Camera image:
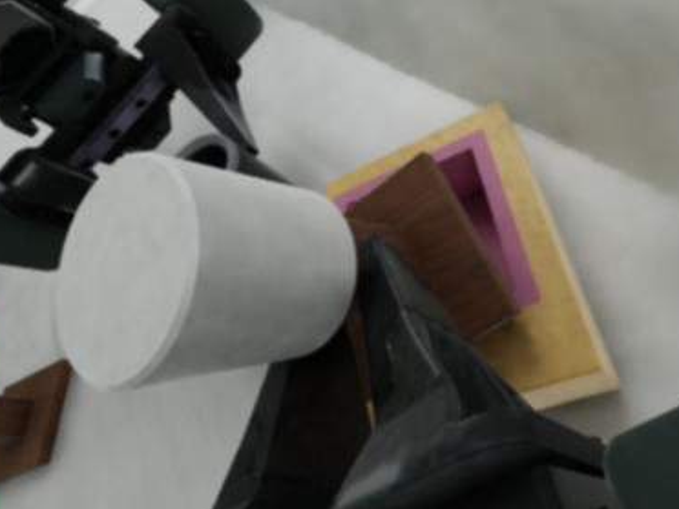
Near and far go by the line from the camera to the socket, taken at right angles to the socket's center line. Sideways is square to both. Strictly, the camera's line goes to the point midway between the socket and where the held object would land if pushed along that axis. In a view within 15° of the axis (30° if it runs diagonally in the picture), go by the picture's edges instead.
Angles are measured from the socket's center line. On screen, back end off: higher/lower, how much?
Lower, 15°
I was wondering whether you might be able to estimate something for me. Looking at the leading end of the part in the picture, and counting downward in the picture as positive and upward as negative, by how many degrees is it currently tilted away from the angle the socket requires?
-15°
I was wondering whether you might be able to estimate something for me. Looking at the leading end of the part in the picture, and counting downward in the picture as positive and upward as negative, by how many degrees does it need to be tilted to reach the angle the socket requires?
+15°
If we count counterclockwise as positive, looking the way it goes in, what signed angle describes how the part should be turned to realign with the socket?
-10°
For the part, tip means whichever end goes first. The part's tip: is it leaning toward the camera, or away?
away
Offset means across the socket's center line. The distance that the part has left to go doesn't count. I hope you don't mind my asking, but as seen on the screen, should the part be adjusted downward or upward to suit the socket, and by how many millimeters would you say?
Upward, 12.7 mm
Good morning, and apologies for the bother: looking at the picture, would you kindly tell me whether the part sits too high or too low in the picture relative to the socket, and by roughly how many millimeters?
Too low, by 12.7 mm
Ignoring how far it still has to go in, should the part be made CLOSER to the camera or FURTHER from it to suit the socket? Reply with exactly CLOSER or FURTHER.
FURTHER
